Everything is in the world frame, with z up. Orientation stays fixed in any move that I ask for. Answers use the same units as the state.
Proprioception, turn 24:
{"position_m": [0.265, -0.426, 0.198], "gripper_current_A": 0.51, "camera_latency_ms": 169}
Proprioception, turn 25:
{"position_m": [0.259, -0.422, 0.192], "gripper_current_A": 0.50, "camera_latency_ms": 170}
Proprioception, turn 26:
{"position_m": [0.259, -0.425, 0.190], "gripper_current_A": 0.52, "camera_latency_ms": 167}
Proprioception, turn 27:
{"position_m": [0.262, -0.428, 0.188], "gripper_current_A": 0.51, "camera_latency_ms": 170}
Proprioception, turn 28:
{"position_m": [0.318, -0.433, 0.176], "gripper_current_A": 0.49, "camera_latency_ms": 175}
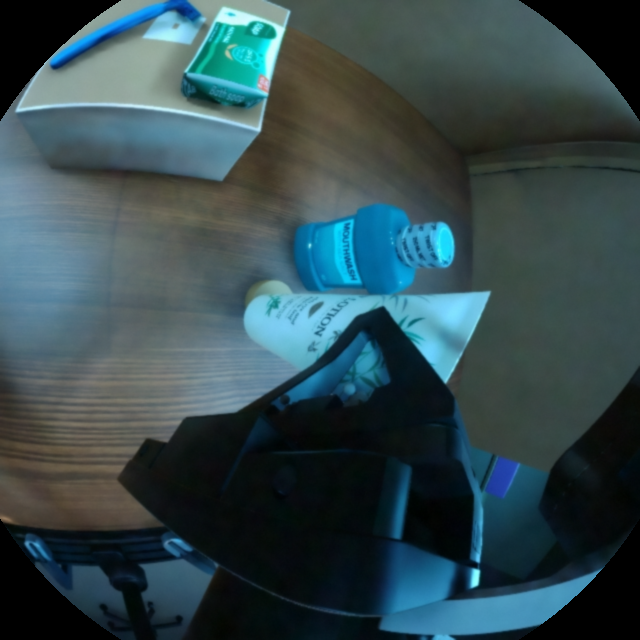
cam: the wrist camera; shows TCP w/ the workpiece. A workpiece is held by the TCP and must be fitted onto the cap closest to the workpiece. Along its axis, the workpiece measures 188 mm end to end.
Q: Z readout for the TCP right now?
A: 0.176
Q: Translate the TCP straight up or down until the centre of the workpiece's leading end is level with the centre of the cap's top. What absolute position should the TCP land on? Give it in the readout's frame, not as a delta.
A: [0.318, -0.433, 0.169]
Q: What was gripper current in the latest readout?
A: 0.49 A
